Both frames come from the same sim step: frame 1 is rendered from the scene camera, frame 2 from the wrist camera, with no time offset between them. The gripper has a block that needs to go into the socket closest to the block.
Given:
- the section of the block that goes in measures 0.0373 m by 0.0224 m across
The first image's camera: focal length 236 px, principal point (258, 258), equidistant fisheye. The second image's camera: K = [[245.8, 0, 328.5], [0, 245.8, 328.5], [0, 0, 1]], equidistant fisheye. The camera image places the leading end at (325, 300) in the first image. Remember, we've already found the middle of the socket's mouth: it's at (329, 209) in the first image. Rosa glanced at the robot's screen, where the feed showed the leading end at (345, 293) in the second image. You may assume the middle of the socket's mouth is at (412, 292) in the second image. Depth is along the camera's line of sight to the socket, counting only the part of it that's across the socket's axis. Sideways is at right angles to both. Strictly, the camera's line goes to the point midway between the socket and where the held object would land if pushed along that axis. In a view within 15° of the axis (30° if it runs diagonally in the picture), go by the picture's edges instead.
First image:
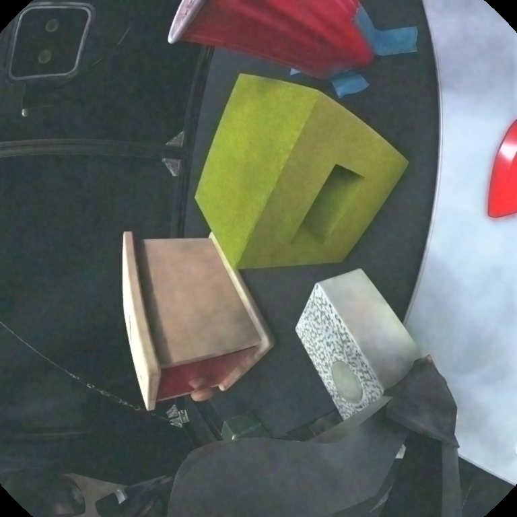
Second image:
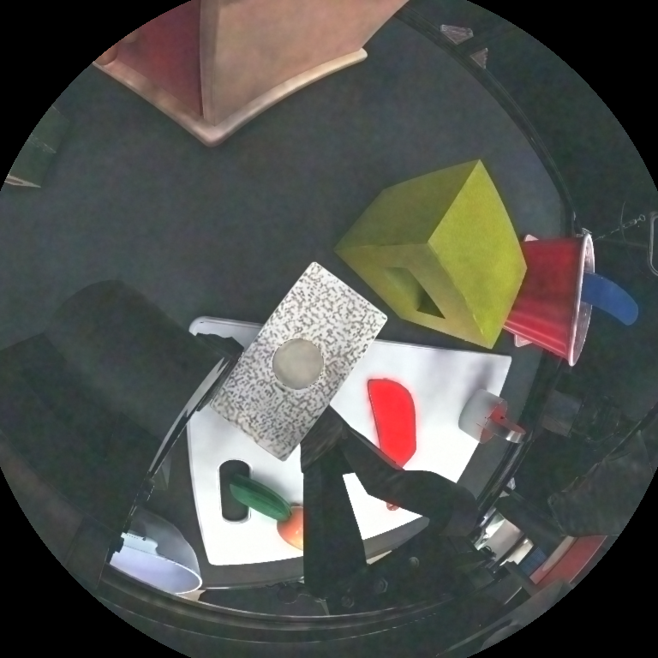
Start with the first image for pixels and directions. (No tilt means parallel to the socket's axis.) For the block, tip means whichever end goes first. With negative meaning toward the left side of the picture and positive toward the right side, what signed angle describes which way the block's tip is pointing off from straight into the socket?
+3°
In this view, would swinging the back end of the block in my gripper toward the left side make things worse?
Yes
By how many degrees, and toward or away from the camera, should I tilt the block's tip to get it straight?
4 degrees, toward the camera.
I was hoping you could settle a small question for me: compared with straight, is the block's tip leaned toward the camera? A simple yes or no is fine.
No
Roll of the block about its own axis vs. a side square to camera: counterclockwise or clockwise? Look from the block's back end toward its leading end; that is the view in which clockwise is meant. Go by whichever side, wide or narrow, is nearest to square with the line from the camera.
Clockwise
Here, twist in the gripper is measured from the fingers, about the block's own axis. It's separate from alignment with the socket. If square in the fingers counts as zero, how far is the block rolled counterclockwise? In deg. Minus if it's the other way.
10
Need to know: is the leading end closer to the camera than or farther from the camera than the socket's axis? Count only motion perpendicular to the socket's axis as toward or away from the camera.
Farther
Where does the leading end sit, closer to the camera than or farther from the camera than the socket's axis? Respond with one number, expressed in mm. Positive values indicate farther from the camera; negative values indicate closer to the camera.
13.6
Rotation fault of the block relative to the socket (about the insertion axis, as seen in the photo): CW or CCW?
CCW
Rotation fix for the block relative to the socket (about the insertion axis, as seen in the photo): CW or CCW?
CW
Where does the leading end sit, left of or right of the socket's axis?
Left
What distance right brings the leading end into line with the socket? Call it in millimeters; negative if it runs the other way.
27.2
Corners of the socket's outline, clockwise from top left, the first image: (335, 163), (366, 177), (323, 244), (289, 243)
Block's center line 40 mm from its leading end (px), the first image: (375, 380)
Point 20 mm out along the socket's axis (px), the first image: (360, 239)
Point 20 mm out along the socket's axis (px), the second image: (391, 324)
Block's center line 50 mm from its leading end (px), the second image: (276, 392)
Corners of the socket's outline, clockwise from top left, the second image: (376, 266), (407, 268), (446, 319), (416, 310)
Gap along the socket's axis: 24.6 mm
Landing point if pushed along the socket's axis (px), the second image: (377, 250)
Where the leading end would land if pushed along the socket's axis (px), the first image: (295, 261)
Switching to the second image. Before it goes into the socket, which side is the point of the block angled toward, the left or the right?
It's angled toward the left.
